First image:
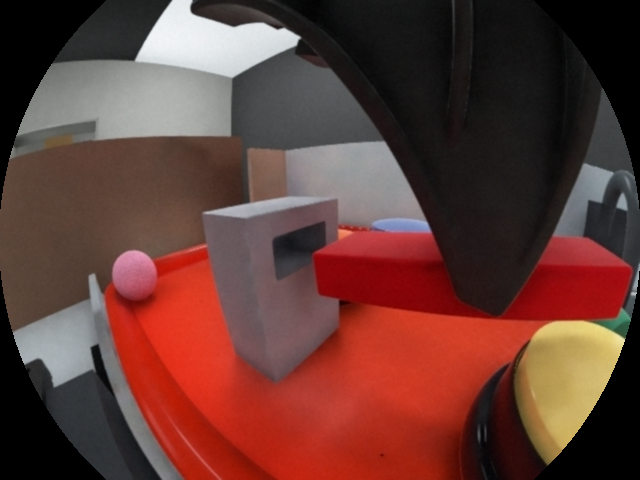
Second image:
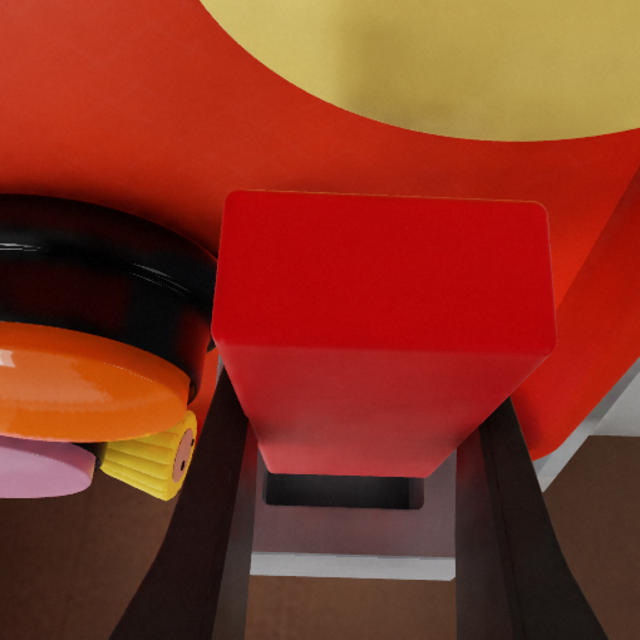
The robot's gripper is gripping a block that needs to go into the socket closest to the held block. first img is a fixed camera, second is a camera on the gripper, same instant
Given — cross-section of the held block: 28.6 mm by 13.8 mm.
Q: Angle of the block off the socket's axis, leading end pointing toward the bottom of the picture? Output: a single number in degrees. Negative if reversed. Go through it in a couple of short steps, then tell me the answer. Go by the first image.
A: Leading end at (337, 259)
50 mm back along its center line: (495, 270)
If it were straight, that would be at (492, 290)
The difference has a component of 20.0 px toward the top of the picture
At about 3.71 px/mm, that's 20.0 / 3.71 = 5.4 mm
Its tail end leans asin(5.4 / 50) = 6° that way, so its leading end points toward the bottom of the picture
=> 6

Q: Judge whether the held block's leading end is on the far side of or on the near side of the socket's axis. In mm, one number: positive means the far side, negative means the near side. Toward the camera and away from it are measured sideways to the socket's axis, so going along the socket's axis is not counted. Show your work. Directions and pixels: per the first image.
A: The first image: leading end at (337, 259), socket at (303, 248)
The second image: leading end at (350, 434), socket at (344, 464)
Let g be the gap along the axis, d the offset away from the first image's camera, and s the offset downward in the first image
s ≈ 1.5 mm
In the first image it looks 12.2 mm out along the axis: 0.78 g + 0.62 d - 0.01 s = 12.2
In the second image it looks -0.2 mm across the axis (right is positive): -0.98 d + 0.21 s = -0.2
Solving: g = 15.2 mm, d = 0.5 mm
=> 0.5

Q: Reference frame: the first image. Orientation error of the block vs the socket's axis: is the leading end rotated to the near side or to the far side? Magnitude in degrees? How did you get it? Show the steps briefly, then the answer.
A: If it were straight, the block would be seen about 61° from end-on
It's seen about 60° from end-on
Its tail end leans 61 - 60 = 1° to the near side, so its leading end points to the far side
=> 1° to the far side

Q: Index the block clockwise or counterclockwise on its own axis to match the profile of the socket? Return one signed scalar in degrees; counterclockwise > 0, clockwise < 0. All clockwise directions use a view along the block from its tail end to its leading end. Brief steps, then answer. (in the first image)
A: Across its leading end, its midline runs from (335, 239) to (339, 278)
Matched to the socket, that would run from (335, 239) to (339, 278)
So it's rolled about 0°
=> 0

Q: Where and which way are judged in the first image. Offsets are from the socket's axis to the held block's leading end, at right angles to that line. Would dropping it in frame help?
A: No

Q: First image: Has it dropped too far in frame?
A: Yes

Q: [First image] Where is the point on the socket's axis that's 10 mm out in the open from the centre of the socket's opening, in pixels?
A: (325, 252)

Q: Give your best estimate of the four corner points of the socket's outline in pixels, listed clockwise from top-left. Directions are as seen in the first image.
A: (271, 238), (325, 220), (326, 255), (276, 282)

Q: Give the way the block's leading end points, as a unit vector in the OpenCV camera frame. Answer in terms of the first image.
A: [-0.82, -0.03, 0.57]

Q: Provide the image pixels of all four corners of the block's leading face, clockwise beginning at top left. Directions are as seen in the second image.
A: (271, 392), (430, 397), (431, 478), (266, 473)

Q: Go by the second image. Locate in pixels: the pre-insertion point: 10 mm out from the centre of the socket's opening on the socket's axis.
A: (347, 451)

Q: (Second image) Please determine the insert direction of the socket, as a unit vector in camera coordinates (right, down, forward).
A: [-0.08, 0.53, 0.84]

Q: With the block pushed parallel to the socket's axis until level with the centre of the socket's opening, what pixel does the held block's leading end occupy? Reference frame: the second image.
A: (345, 455)

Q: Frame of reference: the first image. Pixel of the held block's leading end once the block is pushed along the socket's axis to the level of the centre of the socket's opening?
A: (303, 252)

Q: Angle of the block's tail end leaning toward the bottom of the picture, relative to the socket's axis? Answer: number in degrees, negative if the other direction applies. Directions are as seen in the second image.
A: 6
